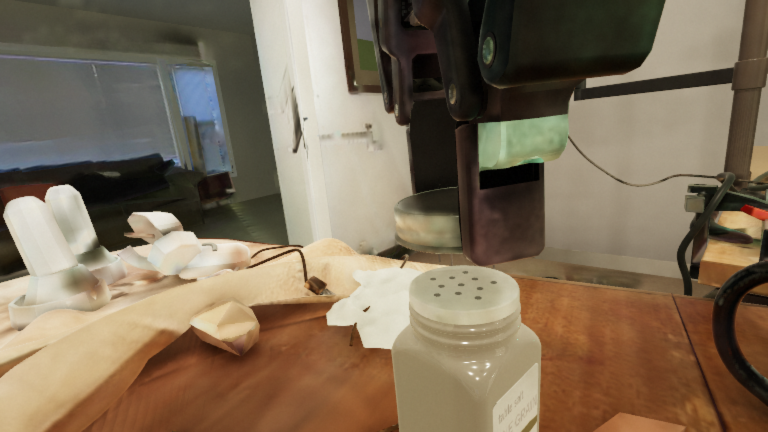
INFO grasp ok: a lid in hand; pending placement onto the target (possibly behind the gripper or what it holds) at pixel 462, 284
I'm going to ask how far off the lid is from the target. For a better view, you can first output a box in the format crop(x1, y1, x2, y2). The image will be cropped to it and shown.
crop(340, 190, 550, 400)
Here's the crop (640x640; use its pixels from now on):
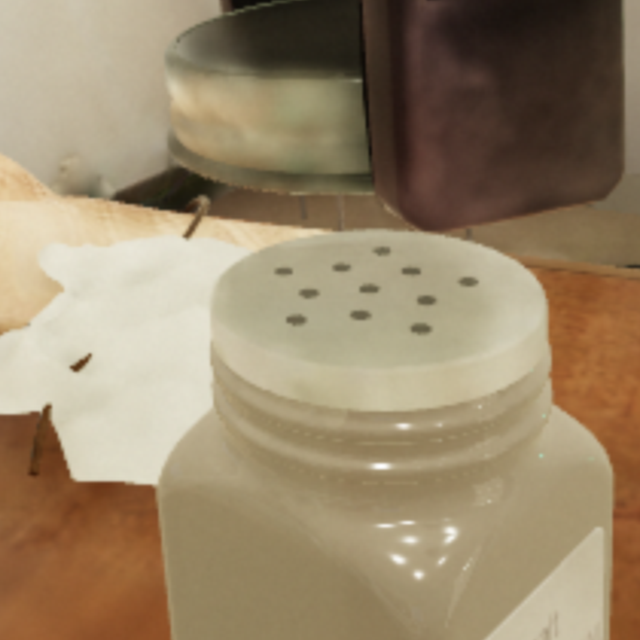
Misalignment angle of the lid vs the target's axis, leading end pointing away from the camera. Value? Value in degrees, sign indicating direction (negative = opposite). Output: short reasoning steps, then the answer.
If it were straight, the lid would be seen about 74° from end-on
It's seen about 72° from end-on
Its back end leans 74 - 72 = 2° toward the camera, so its leading end points away from the camera
Answer: 2
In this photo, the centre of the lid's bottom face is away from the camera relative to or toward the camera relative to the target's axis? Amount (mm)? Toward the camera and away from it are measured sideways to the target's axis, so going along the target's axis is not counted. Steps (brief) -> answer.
Leading end at (364, 123), target at (372, 287)
Gap along the axis ≈ 21.2 mm
Pushed straight on, it lands at (372, 298)
Its miss has a component of 11.3 px toward the camera
Scale that way ≈ 3.64 px/mm
Offset = 11.3 / 3.64 = 3.1 mm
Answer: toward, 3.1 mm
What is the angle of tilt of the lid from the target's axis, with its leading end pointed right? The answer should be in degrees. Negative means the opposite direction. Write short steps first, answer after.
Leading end at (364, 123)
10 mm back along its center line: (358, 37)
If it were straight, that would be at (361, 36)
The difference has a component of 3.3 px left
At about 9.3 px/mm, that's 3.3 / 9.3 = 0.4 mm
Its back end leans asin(0.4 / 10) = 2° that way, so its leading end points right
Answer: 2
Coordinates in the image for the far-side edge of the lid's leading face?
(362, 71)
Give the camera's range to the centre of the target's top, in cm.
13.8 cm
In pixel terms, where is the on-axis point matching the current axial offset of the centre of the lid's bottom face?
(365, 116)
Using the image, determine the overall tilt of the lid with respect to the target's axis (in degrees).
2°
